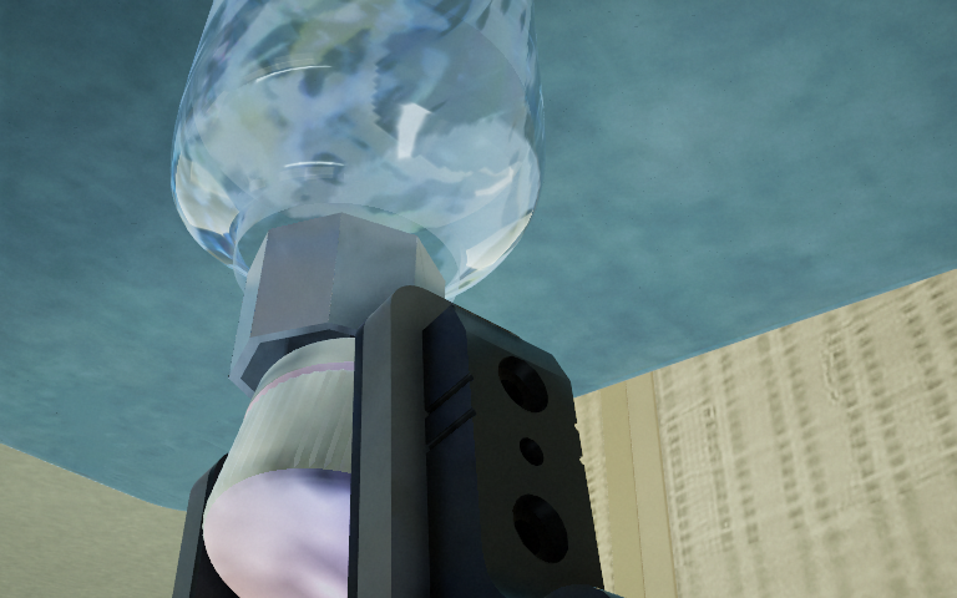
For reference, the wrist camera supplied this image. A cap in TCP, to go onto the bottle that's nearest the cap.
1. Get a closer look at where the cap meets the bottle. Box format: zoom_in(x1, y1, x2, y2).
zoom_in(120, 118, 600, 598)
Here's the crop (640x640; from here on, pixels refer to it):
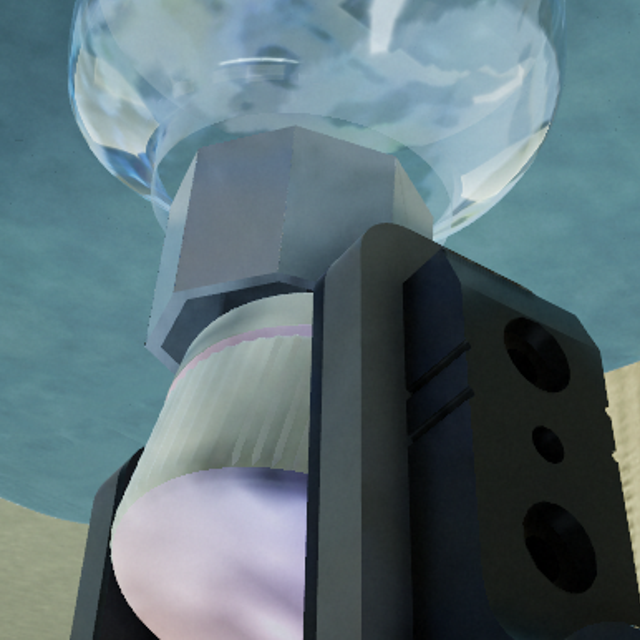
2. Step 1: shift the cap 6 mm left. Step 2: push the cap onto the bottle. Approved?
Not yet. Swing the cap's tail end 10° right and 15° to the far side, pivoting on its leading end. Then make that move, and guide it straight on.
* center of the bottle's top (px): (287, 352)
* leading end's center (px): (345, 423)
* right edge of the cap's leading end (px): (514, 458)
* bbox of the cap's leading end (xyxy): [178, 291, 516, 537]
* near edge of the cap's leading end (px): (369, 297)
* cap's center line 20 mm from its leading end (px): (291, 598)
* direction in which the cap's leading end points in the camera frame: [0.14, -0.61, 0.78]
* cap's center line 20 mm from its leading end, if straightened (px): (329, 634)
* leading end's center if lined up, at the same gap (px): (280, 415)
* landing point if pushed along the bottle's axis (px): (350, 360)
